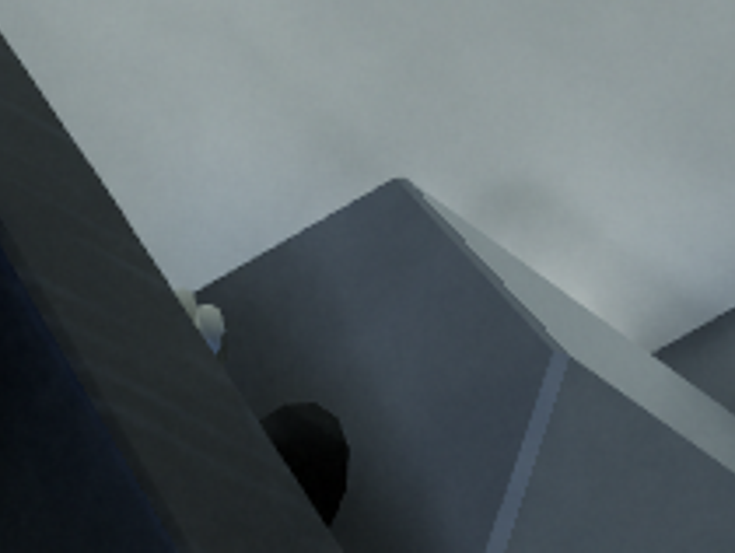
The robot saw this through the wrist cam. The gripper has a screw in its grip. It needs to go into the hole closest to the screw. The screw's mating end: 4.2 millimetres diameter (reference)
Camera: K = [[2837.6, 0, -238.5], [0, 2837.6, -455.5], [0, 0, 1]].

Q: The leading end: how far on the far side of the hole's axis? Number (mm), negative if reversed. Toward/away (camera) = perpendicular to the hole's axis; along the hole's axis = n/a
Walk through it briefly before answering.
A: Leading end at (208, 363), hole at (276, 492)
Gap along the axis ≈ 3.3 mm
Pushed straight in, it lands at (265, 401)
Its miss has a component of 55.7 px further from the camera
Scale that way ≈ 15.75 px/mm
Offset = 55.7 / 15.75 = 3.5 mm
So: 3.5
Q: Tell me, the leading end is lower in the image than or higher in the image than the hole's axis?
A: higher
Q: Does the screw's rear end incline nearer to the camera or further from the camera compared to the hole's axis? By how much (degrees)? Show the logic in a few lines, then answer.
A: Leading end at (208, 363)
10 mm back along its center line: (13, 242)
If it were straight, that would be at (27, 241)
The difference has a component of 12.4 px further from the camera
At about 13.33 px/mm, that's 12.4 / 13.33 = 0.9 mm
Its rear end leans asin(0.9 / 10) = 5° that way, so its leading end points nearer to the camera
So: further, 5°
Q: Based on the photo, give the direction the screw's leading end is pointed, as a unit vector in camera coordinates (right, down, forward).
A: [0.80, 0.54, 0.24]
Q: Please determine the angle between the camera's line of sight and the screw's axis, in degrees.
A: 60°
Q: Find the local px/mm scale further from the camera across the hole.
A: 16.3
